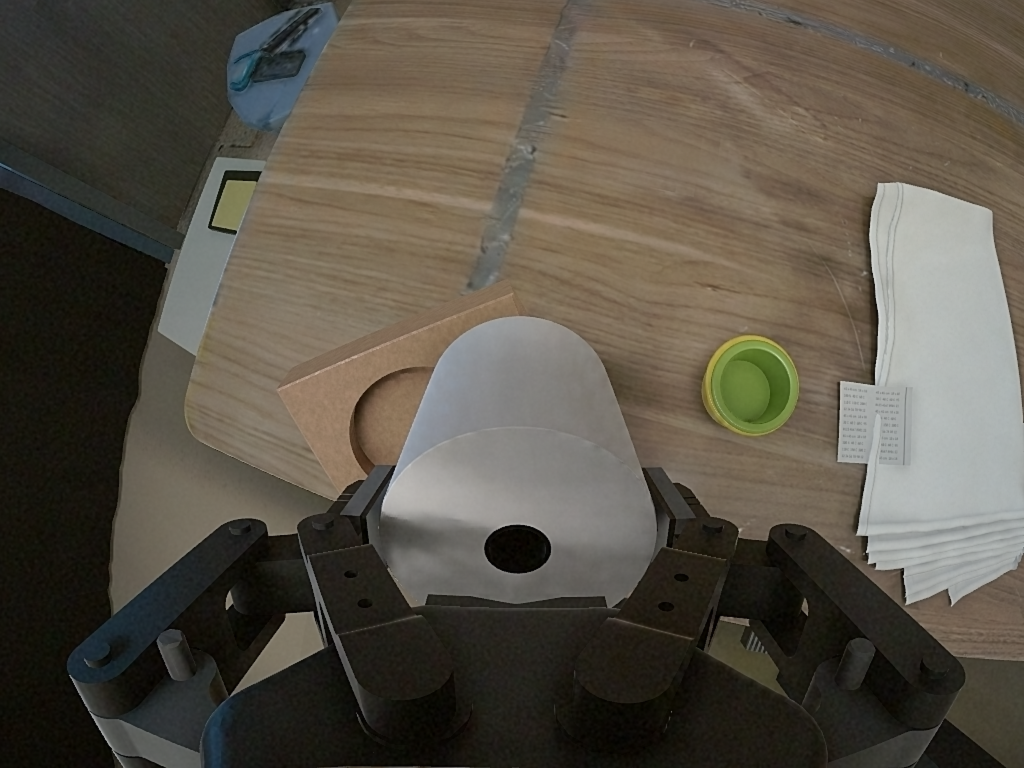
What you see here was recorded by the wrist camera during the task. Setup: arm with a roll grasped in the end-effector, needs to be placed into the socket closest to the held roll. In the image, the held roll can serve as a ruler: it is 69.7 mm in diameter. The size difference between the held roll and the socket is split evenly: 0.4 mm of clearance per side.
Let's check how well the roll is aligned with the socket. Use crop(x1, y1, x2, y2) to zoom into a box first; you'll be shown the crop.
crop(90, 130, 710, 750)
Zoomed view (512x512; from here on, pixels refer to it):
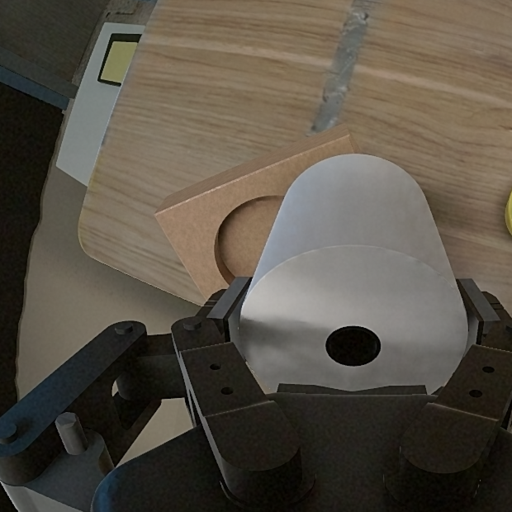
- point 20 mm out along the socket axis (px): [275, 274]
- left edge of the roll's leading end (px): [279, 226]
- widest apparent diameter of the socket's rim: 127 px
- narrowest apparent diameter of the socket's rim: 110 px
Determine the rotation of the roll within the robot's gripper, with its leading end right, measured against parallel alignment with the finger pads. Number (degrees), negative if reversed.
0
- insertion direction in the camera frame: [-0.10, -0.41, 0.91]
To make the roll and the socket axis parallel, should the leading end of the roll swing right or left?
left
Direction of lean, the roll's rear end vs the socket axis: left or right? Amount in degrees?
7° left
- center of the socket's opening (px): [277, 255]
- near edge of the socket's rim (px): [272, 195]
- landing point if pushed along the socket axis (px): [348, 202]
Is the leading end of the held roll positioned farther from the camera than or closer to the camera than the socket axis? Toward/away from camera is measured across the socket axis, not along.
closer
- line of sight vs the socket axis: 30°
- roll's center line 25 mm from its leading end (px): [354, 253]
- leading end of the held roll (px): [354, 226]
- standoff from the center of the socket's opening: 0.0282 m
